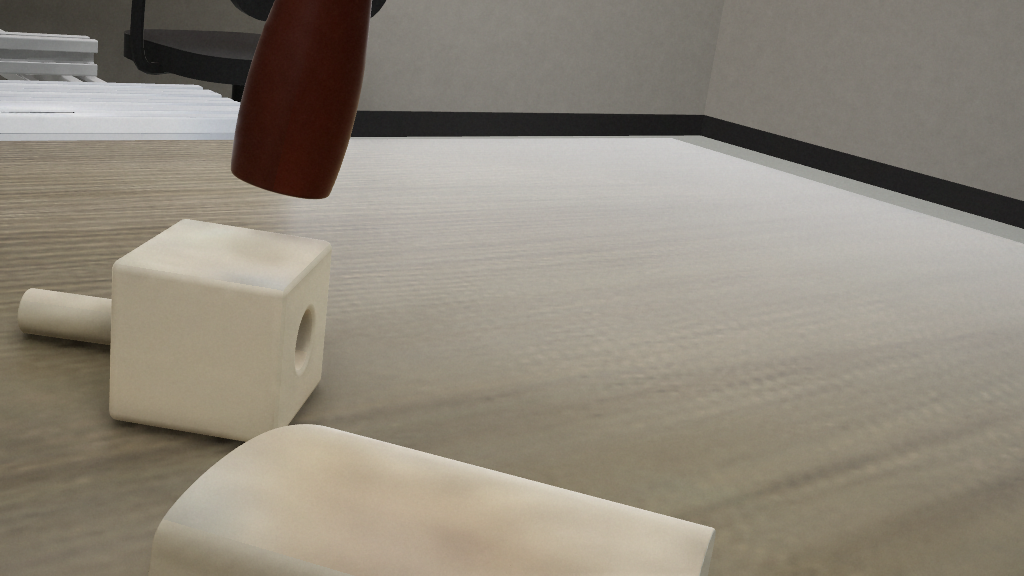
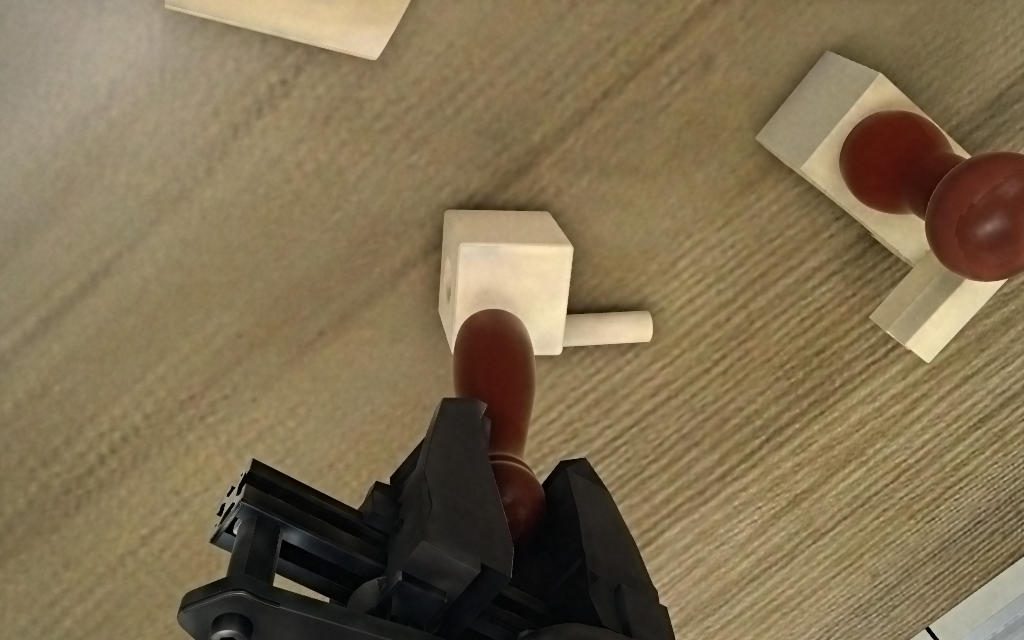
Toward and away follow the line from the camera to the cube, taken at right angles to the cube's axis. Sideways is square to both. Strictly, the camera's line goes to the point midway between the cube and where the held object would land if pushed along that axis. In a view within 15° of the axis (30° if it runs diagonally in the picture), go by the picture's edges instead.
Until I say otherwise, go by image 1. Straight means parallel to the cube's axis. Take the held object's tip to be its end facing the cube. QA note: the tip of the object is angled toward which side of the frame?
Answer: Left
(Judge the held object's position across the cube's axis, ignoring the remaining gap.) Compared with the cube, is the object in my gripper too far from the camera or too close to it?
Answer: It's too far from the camera.
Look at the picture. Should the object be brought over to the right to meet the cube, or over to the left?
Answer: left
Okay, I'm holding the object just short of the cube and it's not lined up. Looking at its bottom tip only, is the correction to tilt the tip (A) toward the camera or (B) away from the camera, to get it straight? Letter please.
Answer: B
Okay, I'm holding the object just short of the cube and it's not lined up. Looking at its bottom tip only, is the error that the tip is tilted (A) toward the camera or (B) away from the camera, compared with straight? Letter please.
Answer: A
